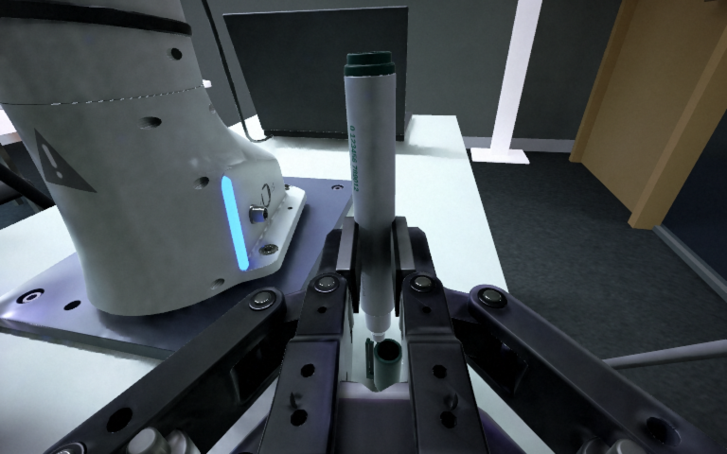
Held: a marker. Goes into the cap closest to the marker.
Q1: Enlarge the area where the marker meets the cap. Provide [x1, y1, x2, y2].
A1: [330, 310, 440, 420]
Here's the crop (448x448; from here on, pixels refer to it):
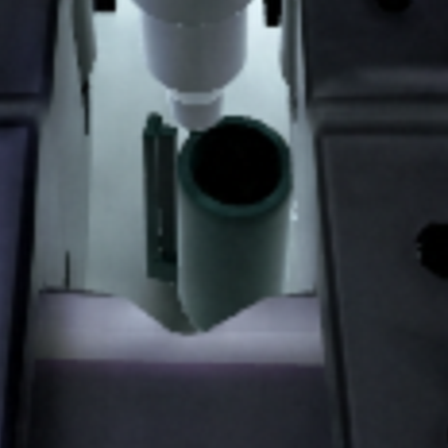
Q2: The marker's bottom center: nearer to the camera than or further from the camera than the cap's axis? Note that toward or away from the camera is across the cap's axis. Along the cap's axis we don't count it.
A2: nearer
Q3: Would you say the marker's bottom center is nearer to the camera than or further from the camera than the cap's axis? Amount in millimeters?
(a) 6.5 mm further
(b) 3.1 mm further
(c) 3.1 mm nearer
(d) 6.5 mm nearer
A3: d
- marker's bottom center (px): [197, 129]
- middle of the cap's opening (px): [236, 164]
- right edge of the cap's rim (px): [283, 165]
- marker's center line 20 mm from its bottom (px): [194, 27]
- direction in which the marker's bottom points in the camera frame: [0.05, 0.85, 0.52]
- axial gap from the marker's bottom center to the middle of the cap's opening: 16.5 mm
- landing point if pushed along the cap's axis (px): [198, 202]
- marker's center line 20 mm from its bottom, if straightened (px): [196, 28]
